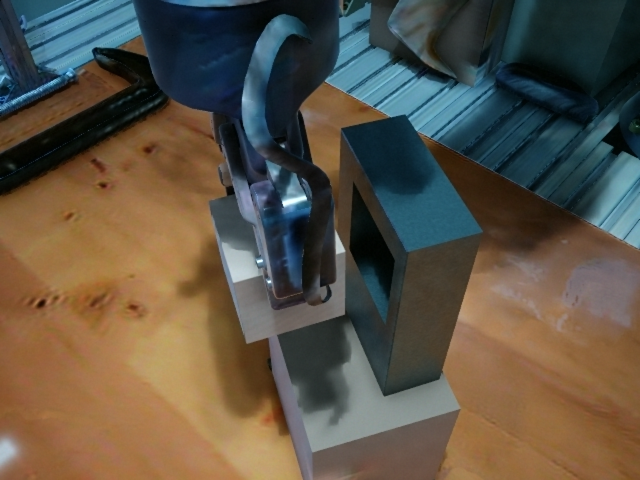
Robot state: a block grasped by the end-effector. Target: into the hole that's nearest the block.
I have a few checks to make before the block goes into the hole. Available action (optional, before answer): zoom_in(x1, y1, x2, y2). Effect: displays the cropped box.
zoom_in(130, 70, 450, 390)
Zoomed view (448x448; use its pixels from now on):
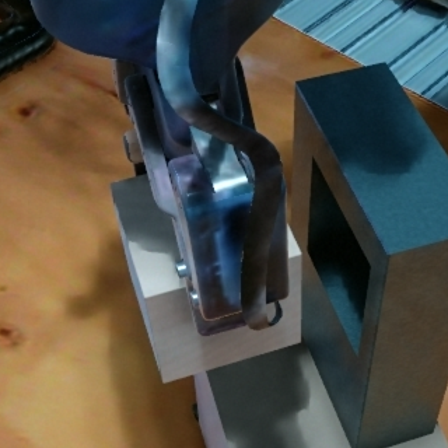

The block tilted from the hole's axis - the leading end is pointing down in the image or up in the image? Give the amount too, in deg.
1.1° up

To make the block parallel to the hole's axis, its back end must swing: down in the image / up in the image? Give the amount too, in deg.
1.1° up

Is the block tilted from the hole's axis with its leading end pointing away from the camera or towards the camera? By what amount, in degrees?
1.3° towards

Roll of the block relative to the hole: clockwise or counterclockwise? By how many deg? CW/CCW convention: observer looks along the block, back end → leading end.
0.2° clockwise
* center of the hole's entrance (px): [335, 257]
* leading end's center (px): [277, 245]
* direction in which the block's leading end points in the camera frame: [0.95, -0.26, 0.19]
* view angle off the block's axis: 78.8°
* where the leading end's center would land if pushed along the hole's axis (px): [328, 232]
